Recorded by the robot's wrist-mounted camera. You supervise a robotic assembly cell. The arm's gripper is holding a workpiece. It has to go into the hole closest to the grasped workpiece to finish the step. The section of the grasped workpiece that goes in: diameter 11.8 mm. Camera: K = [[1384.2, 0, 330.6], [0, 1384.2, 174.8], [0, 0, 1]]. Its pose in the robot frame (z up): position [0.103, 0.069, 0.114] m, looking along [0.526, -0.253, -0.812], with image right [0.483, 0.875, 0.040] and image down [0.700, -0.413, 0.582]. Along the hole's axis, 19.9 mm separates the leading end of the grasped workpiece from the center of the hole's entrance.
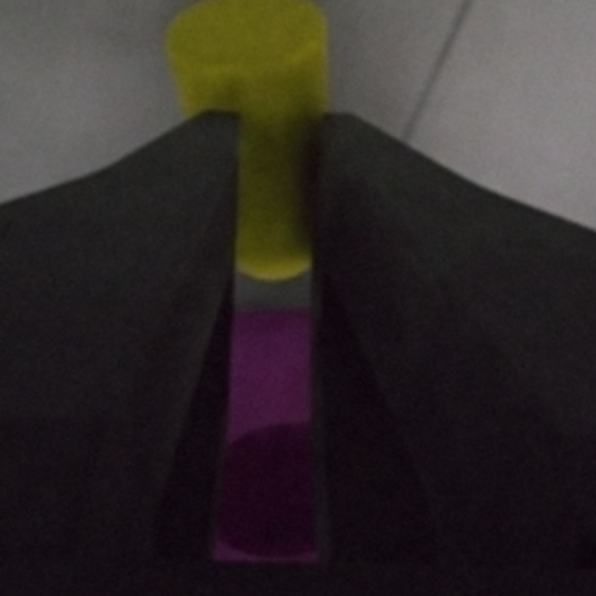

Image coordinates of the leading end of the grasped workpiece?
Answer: (279, 265)
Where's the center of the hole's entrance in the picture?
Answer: (284, 486)
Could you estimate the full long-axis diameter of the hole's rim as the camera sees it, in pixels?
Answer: 174
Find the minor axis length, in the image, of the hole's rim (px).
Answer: 132
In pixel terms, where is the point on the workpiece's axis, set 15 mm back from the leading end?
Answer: (259, 126)
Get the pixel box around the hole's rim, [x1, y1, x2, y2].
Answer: [198, 422, 371, 558]
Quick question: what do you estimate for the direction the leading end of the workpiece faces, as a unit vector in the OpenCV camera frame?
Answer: [0.09, 0.82, 0.57]
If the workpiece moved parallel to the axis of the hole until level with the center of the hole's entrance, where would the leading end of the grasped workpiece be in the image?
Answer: (303, 421)
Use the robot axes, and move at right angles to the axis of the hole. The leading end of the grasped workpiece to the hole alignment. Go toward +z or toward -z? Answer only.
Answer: +z
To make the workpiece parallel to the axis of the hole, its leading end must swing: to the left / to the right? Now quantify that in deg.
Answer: 1° right
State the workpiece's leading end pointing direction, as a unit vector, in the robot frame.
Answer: [0.92, -0.40, 0.01]
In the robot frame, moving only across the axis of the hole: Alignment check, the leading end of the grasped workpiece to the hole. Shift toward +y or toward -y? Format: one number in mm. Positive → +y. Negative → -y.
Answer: -1.8
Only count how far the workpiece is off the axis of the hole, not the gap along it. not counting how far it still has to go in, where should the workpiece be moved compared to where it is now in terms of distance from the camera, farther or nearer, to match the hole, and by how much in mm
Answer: nearer, 7.9 mm
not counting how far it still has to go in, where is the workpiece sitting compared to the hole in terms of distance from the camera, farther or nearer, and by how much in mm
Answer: farther, 7.9 mm
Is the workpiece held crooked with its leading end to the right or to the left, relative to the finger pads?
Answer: Right
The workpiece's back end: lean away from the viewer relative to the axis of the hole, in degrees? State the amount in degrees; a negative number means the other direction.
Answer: 1
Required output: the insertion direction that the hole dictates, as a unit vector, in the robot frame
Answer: [0.92, -0.39, 0.00]
